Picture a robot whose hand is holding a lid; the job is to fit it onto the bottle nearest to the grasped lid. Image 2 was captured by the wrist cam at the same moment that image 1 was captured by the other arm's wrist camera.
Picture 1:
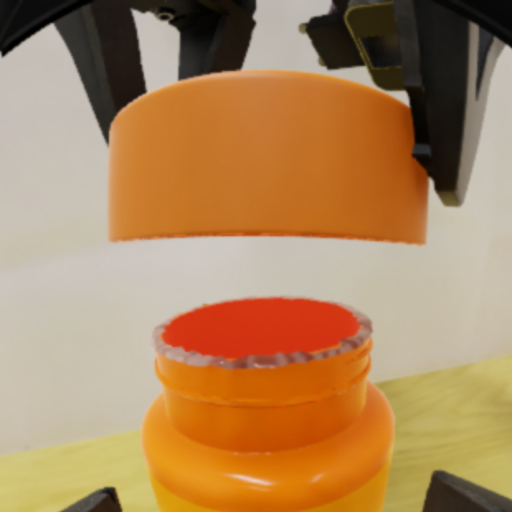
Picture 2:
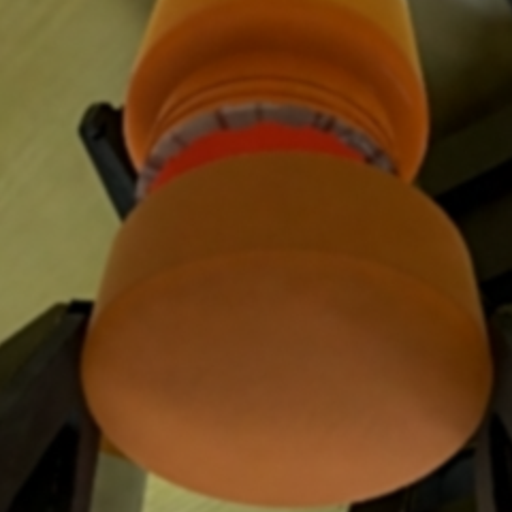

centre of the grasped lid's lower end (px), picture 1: [267, 235]
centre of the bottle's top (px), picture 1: [262, 319]
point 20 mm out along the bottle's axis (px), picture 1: [256, 208]
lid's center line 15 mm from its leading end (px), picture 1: [268, 147]
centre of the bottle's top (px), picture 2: [270, 215]
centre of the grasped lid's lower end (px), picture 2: [288, 302]
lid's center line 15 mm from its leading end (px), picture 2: [286, 387]
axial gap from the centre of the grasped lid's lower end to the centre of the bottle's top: 15.3 mm
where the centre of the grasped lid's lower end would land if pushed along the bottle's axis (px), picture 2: [291, 224]
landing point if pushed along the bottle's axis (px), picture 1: [271, 323]

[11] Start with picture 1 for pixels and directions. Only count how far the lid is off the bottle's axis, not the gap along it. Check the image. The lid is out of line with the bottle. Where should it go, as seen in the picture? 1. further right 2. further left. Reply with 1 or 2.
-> 2

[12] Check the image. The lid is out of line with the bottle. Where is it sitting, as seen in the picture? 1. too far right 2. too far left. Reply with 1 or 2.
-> 1

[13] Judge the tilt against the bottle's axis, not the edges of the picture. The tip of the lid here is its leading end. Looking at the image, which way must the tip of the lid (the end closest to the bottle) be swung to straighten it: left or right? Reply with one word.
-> right

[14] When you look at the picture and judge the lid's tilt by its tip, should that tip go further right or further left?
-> The tip should go further right.

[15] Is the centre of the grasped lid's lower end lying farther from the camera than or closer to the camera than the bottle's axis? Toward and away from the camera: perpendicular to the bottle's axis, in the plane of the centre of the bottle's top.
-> closer

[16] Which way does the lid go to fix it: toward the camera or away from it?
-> Away from the camera, 3.2 mm.

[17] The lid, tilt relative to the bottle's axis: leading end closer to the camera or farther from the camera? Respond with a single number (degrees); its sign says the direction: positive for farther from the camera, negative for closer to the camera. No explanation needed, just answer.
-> -4

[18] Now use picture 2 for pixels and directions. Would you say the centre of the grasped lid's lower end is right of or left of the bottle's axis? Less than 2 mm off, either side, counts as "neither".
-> right

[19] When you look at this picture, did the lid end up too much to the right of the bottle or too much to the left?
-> right
